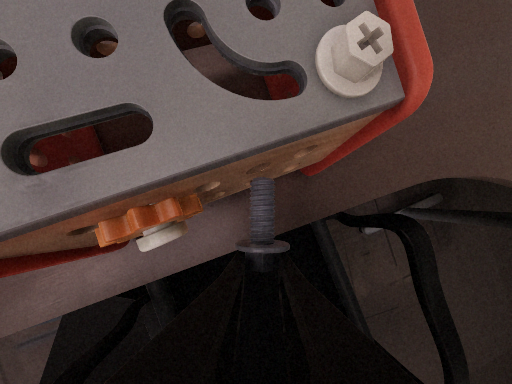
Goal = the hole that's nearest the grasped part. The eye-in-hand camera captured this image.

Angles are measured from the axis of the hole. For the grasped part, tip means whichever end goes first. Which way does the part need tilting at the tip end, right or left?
Left
